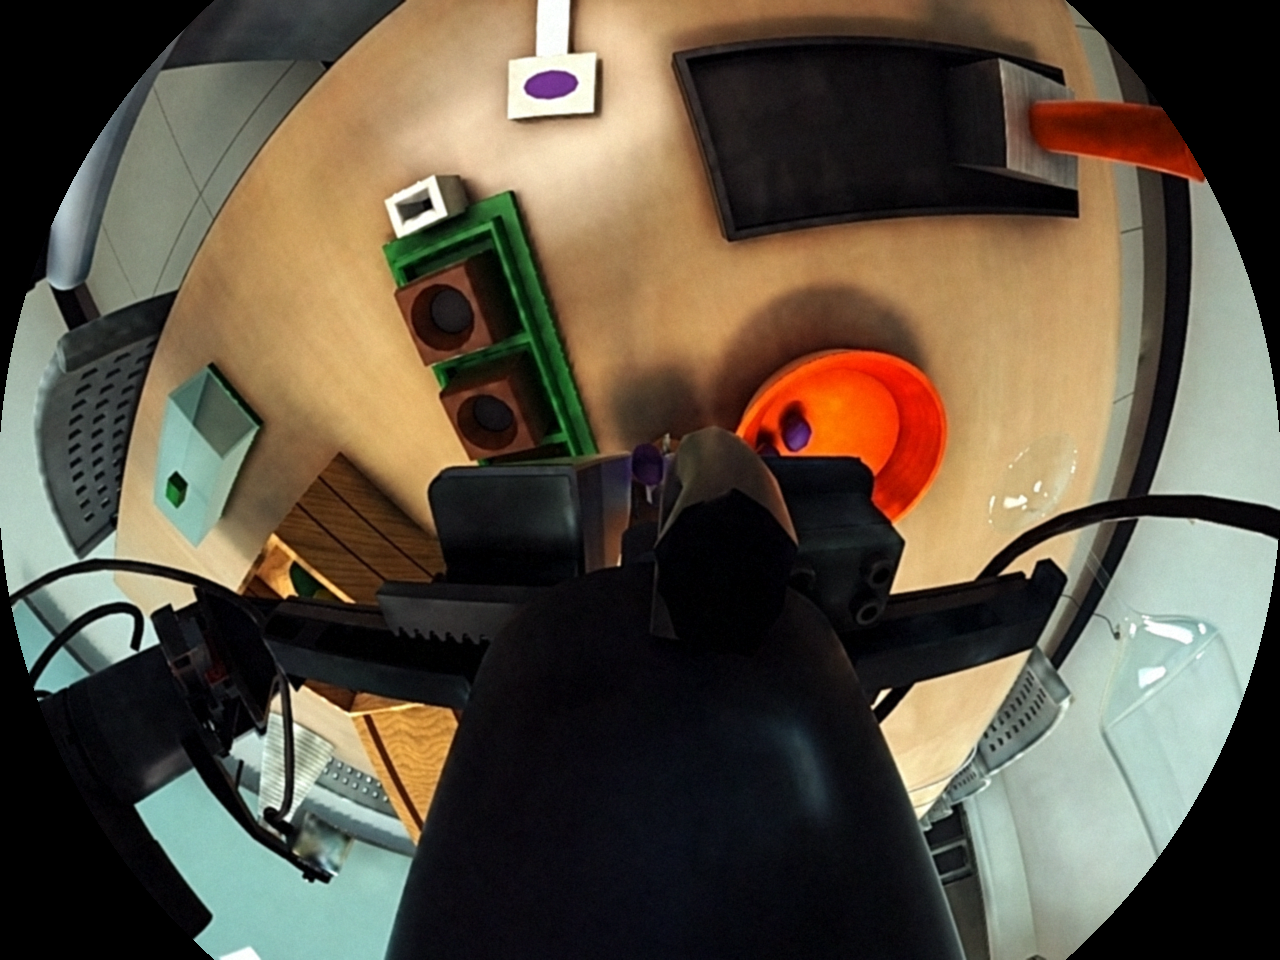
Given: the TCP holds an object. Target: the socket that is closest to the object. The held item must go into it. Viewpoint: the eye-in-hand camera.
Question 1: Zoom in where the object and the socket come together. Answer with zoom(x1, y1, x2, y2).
zoom(570, 420, 710, 560)
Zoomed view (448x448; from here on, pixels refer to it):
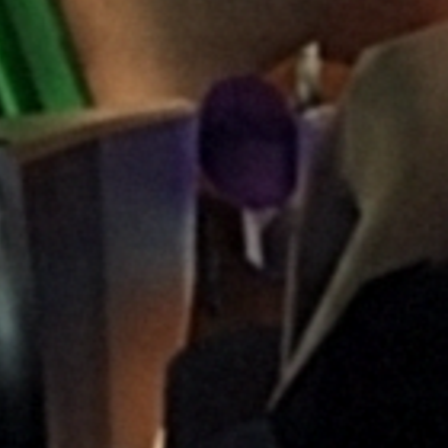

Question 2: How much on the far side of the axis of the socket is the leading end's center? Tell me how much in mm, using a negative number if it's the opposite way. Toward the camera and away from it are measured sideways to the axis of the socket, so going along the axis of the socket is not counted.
3

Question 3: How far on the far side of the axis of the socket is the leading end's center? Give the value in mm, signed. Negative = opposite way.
3

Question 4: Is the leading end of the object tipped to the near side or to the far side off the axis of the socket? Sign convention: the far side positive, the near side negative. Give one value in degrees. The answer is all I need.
-16

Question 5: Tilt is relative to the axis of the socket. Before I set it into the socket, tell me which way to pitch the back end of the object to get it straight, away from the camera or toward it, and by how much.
Toward the camera by 16°
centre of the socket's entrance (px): [314, 215]
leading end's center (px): [269, 192]
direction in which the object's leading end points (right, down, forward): [0.28, 0.69, 0.67]
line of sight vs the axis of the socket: 30°
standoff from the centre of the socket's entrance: 3 mm
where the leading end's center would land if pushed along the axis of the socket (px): [274, 203]
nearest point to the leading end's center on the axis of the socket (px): [309, 203]
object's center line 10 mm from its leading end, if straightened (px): [249, 146]
